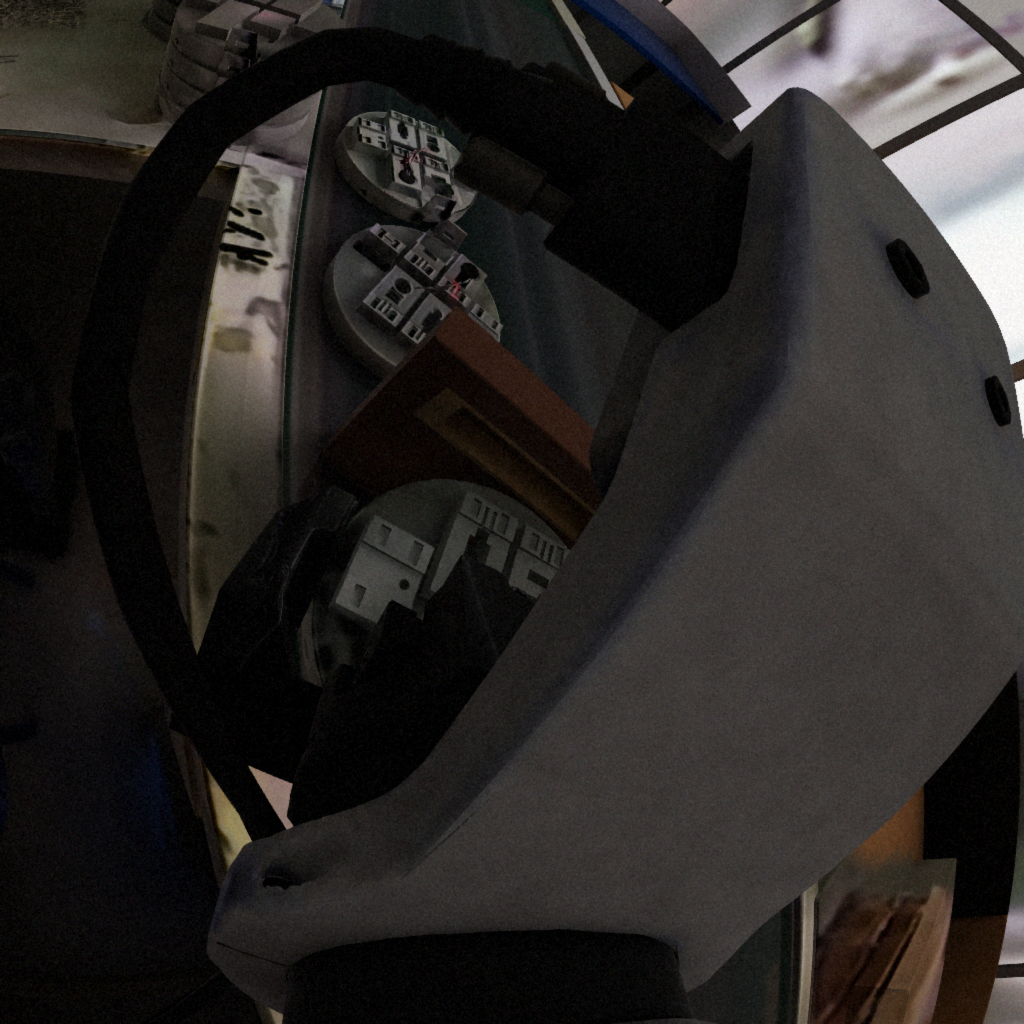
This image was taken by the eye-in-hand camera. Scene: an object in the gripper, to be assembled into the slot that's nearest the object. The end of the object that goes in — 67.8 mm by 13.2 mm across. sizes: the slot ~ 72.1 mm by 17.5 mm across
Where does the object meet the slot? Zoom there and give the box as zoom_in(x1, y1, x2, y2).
zoom_in(330, 370, 630, 670)
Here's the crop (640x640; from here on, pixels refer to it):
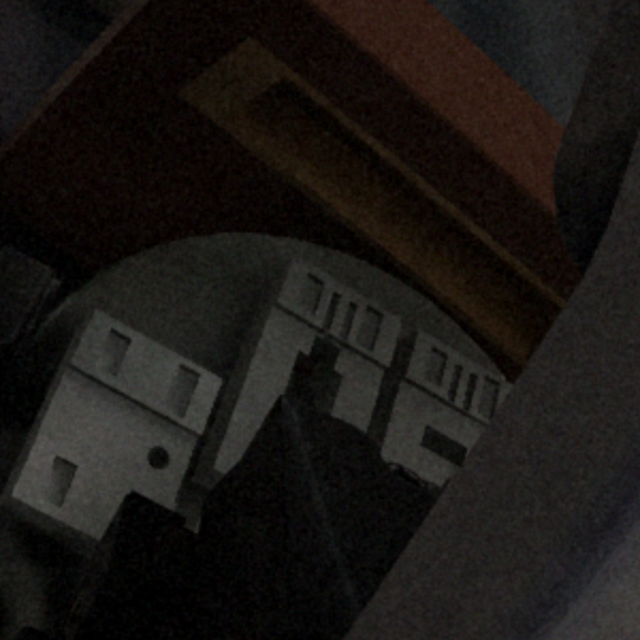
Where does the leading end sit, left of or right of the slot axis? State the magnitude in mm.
left, 2.1 mm
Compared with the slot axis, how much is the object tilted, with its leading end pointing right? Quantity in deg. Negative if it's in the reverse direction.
-4
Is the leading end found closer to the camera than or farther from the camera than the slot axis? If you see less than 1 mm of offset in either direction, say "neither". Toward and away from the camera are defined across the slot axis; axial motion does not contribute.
farther
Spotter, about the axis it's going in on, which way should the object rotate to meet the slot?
Clockwise
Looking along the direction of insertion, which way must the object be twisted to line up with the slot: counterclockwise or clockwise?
clockwise
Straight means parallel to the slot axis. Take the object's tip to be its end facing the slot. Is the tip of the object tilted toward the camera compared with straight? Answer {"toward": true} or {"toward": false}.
{"toward": false}
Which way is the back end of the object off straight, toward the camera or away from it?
Toward the camera, by 2°.
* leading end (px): [380, 292]
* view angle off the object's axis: 55°
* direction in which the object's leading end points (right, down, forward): [0.24, -0.79, 0.57]
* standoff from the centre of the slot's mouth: 4.2 mm
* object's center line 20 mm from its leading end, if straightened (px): [343, 386]
